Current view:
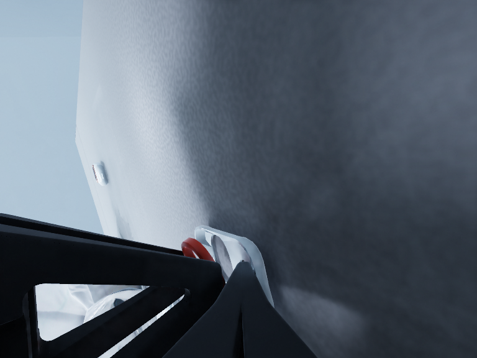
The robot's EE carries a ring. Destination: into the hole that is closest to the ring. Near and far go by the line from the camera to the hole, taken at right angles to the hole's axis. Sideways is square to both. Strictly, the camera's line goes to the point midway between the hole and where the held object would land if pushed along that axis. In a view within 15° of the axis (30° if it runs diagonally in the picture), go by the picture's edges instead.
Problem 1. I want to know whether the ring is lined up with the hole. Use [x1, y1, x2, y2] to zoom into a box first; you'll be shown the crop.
[130, 138, 350, 358]
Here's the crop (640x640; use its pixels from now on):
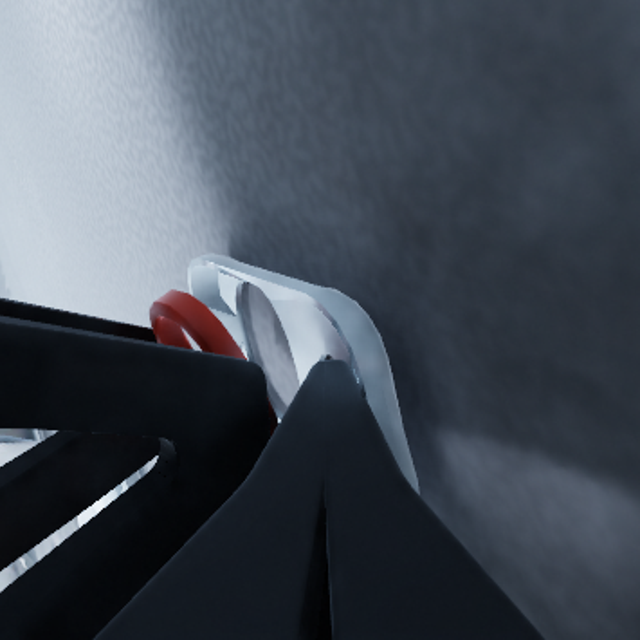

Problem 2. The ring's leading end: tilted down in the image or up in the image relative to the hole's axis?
Up

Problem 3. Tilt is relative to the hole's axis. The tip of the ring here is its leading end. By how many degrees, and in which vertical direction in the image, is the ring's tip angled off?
13° up
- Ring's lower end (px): (225, 370)
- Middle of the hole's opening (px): (277, 387)
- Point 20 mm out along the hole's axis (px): (153, 450)
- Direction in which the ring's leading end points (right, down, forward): [0.72, -0.46, 0.52]
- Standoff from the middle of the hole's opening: 0.006 m
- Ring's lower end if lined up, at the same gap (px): (240, 406)
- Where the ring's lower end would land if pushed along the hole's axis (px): (263, 352)
